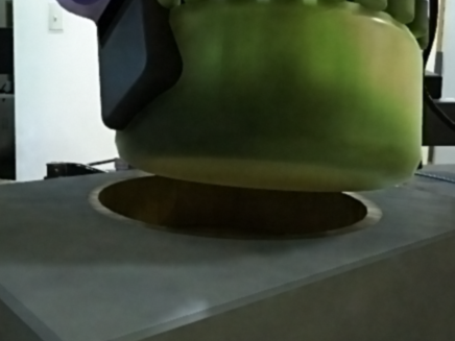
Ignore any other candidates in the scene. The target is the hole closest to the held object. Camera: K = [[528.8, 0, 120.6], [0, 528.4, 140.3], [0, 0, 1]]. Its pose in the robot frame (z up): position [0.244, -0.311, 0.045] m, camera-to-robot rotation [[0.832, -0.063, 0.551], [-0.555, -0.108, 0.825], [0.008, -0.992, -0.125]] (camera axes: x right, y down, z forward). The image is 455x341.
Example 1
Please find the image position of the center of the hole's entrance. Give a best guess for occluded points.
(226, 196)
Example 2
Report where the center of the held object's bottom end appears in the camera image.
(255, 177)
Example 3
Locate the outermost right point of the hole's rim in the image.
(364, 204)
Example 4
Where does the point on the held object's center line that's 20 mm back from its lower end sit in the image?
(261, 86)
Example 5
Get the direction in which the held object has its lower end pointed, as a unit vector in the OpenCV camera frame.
[-0.10, 0.98, -0.15]
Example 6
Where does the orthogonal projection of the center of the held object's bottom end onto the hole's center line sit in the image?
(227, 165)
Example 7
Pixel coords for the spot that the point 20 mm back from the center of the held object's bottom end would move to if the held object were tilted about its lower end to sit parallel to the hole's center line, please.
(259, 83)
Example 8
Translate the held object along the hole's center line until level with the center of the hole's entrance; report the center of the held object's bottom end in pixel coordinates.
(253, 212)
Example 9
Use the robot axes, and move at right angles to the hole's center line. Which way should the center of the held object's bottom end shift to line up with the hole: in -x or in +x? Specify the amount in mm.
6 mm +x
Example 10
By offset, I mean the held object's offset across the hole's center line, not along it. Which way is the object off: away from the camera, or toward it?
toward
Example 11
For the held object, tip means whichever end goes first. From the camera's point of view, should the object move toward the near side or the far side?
Toward the far side.
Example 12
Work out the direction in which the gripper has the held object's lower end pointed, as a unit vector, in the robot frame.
[-0.23, -0.18, -0.96]
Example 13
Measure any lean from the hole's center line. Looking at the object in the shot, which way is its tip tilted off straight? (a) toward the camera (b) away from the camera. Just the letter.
a
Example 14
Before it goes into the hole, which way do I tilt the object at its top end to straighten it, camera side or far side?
Camera side
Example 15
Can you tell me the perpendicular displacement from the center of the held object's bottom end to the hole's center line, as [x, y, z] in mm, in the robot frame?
[5.7, 14.0, 0.0]
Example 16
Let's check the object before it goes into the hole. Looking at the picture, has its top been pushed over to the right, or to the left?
Right
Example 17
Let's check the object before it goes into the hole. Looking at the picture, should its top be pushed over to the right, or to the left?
Left
